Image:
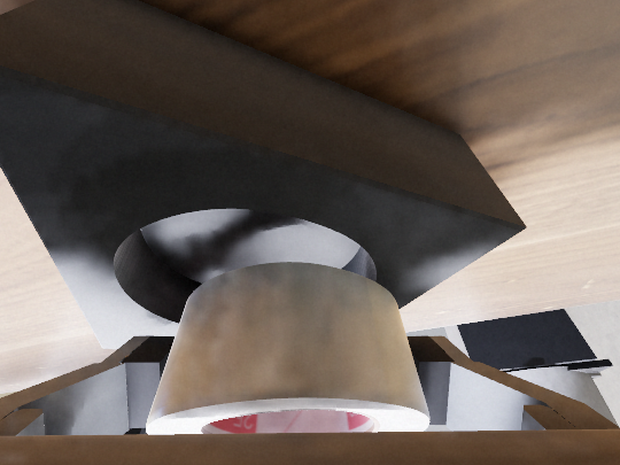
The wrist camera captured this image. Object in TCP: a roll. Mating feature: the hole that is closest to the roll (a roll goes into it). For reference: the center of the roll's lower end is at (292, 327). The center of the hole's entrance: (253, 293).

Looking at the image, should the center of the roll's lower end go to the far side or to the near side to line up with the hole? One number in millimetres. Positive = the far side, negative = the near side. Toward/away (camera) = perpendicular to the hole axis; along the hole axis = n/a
-15.1
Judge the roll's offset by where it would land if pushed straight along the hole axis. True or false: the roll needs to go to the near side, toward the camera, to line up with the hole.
True
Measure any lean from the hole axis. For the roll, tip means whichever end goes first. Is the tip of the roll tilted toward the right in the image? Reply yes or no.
yes
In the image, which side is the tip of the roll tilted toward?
Right
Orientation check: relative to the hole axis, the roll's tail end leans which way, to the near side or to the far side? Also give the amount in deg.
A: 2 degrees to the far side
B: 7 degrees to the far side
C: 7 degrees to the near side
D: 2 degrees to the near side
C
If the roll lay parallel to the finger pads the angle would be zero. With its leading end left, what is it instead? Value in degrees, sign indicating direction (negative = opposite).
1
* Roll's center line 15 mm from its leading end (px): (291, 376)
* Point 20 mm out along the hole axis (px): (246, 369)
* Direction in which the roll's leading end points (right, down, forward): [-0.02, -0.70, 0.71]
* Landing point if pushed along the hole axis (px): (292, 314)
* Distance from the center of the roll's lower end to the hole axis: 19.4 mm
